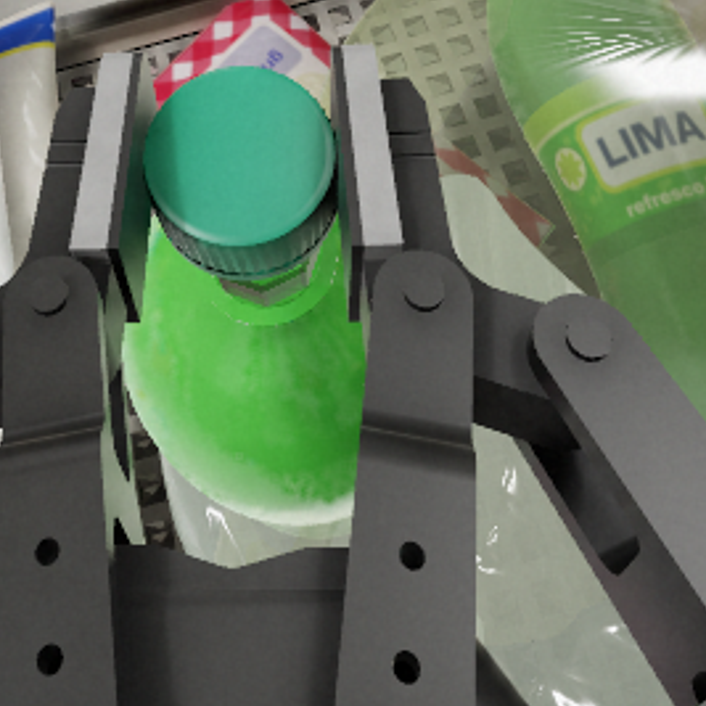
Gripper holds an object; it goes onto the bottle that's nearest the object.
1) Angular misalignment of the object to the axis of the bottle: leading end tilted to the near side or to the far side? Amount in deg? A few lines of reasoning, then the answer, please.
If it were straight, the object would be seen about 20° from end-on
It's seen about 21° from end-on
Its back end leans 21 - 20 = 1° to the far side, so its leading end points to the near side
Answer: near side, 1°

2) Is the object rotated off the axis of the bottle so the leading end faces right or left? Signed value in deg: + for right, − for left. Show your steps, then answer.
Leading end at (246, 186)
10 mm back along its center line: (241, 164)
If it were straight, that would be at (240, 165)
The difference has a component of 0.9 px right
At about 6.26 px/mm, that's 0.9 / 6.26 = 0.1 mm
Its back end leans asin(0.1 / 10) = 1° that way, so its leading end points left
Answer: -1

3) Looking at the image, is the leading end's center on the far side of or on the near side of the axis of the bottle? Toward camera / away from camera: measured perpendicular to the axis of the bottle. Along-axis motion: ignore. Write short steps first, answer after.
Leading end at (246, 186), bottle at (259, 230)
Gap along the axis ≈ 45.8 mm
Pushed straight on, it lands at (267, 261)
Its miss has a component of 32.6 px to the near side
Scale that way ≈ 4.67 px/mm
Offset = 32.6 / 4.67 = 7.0 mm
Answer: near side

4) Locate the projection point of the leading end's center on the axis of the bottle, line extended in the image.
(236, 149)
